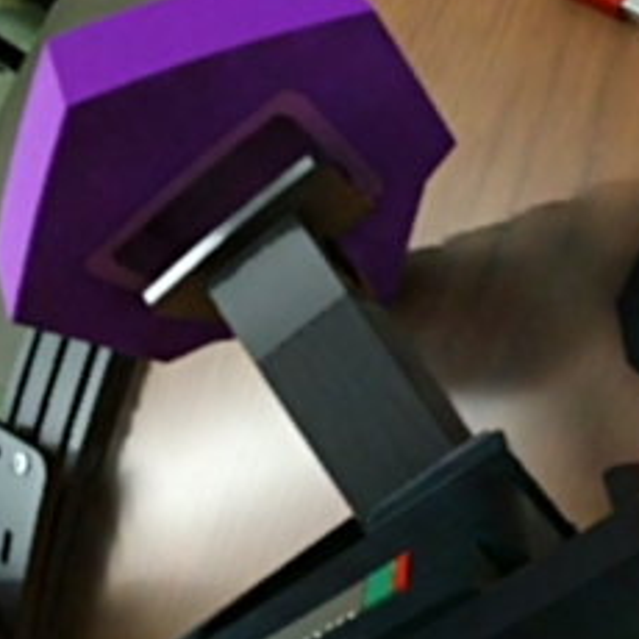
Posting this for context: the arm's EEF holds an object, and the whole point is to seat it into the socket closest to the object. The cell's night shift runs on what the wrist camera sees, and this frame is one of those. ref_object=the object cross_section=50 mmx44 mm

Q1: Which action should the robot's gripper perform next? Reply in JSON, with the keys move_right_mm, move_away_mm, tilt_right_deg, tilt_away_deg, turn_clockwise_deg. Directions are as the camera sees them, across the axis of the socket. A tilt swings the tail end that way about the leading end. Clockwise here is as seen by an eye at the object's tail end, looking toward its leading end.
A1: {"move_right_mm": -1.4, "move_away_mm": -3.7, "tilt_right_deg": -5, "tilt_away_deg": -10, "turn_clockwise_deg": -1}
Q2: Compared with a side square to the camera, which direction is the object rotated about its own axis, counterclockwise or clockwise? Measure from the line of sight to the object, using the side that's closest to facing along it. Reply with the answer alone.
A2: Counterclockwise
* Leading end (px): (260, 238)
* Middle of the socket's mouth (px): (244, 220)
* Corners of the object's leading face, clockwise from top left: (136, 293), (310, 144), (367, 195), (224, 309)
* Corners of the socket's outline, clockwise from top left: (105, 260), (283, 108), (367, 191), (217, 306)
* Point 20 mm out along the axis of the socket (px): (277, 284)
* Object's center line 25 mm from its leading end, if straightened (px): (304, 319)
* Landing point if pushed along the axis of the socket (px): (253, 225)
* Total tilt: 11°
